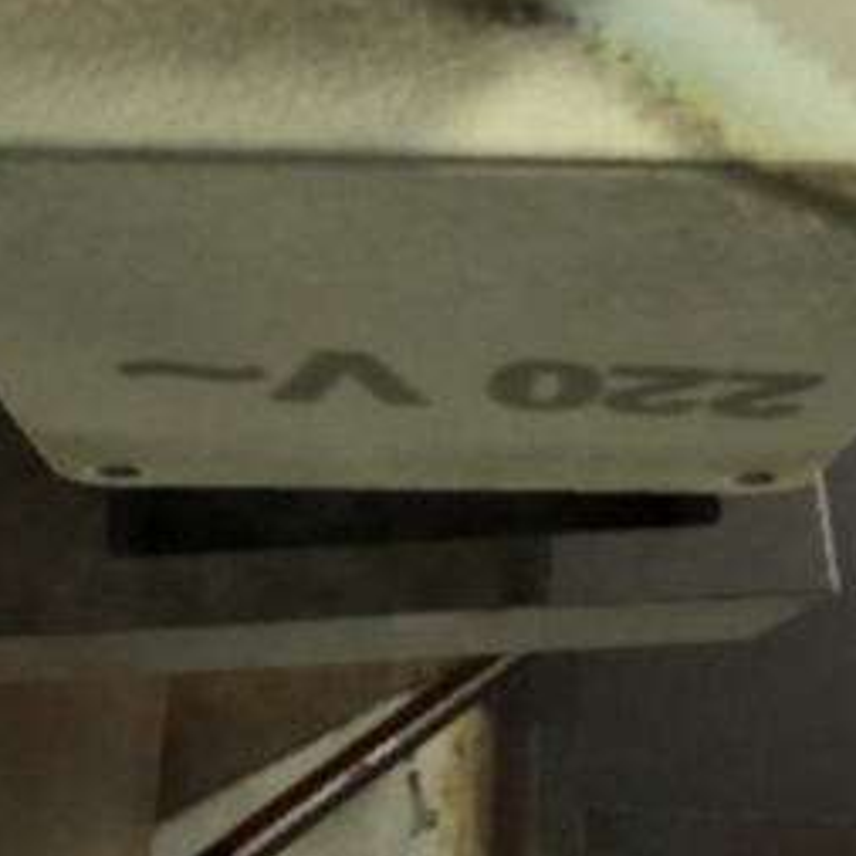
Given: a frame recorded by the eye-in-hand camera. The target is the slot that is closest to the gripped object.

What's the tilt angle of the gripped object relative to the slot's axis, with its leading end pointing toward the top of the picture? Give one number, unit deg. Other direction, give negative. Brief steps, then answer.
Leading end at [436, 423]
50 mm back along its center line: [454, 239]
If it were straight, that would be at [452, 268]
The difference has a component of 29.3 px toward the top of the picture
At about 11.82 px/mm, that's 29.3 / 11.82 = 2.5 mm
Its back end leans asin(2.5 / 50) = 3° that way, so its leading end points toward the bottom of the picture
Final answer: -3
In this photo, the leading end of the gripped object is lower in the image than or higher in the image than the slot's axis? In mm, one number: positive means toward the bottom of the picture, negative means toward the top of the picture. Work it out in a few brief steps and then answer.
Leading end at [436, 423], slot at [414, 475]
Gap along the axis ≈ 41.9 mm
Pushed straight in, it lands at [428, 499]
Its miss has a component of 23.9 px toward the bottom of the picture
Scale that way ≈ 7.3 px/mm
Offset = 23.9 / 7.3 = 3.3 mm
Final answer: 3.3
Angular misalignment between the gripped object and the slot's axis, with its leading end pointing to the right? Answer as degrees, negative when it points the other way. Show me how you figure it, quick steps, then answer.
Leading end at [436, 423]
50 mm back along its center line: [454, 239]
If it were straight, that would be at [452, 268]
The difference has a component of 2.9 px to the right
At about 12.6 px/mm, that's 2.9 / 12.6 = 0.2 mm
Its back end leans asin(0.2 / 50) = 0° that way
Final answer: 0
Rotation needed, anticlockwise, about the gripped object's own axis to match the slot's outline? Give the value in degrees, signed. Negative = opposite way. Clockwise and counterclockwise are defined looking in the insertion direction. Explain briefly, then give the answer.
Across its leading end, its midline runs from [84, 419] to [782, 428]
Matched to the slot, that would run from [82, 441] to [779, 407]
So it's rolled about 4° clockwise
Final answer: 4
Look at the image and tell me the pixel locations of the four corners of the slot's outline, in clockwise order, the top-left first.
[108, 426], [706, 396], [722, 524], [106, 558]
